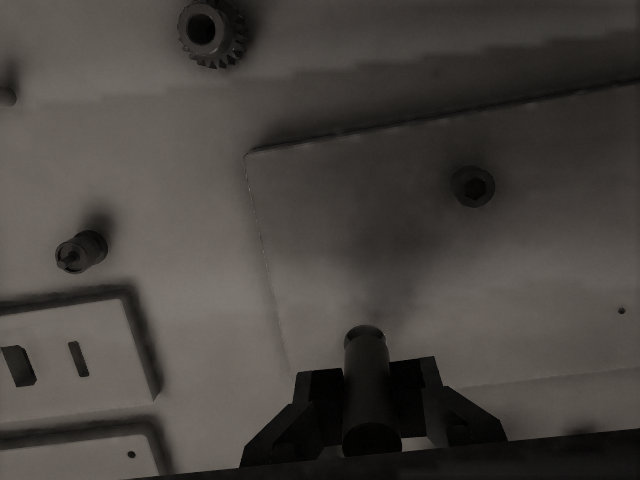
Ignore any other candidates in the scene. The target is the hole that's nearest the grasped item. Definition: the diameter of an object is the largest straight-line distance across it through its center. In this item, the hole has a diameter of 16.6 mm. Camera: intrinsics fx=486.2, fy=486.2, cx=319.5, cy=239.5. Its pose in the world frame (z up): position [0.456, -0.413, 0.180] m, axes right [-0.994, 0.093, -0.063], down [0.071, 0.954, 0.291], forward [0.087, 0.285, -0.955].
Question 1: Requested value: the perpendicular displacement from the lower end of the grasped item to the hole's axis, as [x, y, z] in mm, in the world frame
[0.4, 3.6, 0.0]
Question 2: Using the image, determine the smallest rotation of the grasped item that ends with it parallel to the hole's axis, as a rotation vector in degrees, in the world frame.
[0, 0, 0]
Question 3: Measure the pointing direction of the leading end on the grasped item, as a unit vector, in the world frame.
[0.00, -0.01, -1.00]
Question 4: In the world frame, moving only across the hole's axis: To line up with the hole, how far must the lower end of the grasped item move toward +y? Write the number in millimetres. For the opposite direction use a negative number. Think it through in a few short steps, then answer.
Move to the right ≈ -0.3 mm, along [-1.00, 0.02, 0.00]
Move away from the viewer ≈ 3.6 mm, along [0.02, 1.00, 0.00]
y: -0.3 × 0.02 + 3.6 × 1.0 = 3.6 mm
So: 3.6
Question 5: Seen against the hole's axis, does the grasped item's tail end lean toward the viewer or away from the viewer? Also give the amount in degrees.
0°
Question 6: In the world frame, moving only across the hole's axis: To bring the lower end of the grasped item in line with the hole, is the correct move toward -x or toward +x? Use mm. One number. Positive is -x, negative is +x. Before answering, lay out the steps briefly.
Move to the right ≈ -0.3 mm, along [-1.00, 0.02, 0.00]
Move away from the viewer ≈ 3.6 mm, along [0.02, 1.00, 0.00]
x: -0.3 × -1.0 + 3.6 × 0.02 = 0.4 mm
So: -0.4
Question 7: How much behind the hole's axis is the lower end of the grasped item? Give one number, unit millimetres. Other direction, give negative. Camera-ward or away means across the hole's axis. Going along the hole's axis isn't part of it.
-3.6
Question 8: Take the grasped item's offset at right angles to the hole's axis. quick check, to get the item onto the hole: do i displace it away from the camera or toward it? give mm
away from the camera, 3.6 mm
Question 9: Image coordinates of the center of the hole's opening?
(365, 344)
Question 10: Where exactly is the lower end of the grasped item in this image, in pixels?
(366, 354)
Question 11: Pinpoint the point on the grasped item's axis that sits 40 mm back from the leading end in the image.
(370, 427)
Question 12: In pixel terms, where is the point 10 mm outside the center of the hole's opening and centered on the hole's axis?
(366, 357)
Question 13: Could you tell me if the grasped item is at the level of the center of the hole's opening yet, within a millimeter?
no
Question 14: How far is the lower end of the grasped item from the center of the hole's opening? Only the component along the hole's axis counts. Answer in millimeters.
14.0 mm
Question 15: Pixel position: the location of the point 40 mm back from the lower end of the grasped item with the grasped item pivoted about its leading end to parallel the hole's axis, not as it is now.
(370, 426)
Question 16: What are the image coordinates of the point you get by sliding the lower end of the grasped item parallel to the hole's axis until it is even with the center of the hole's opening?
(365, 335)
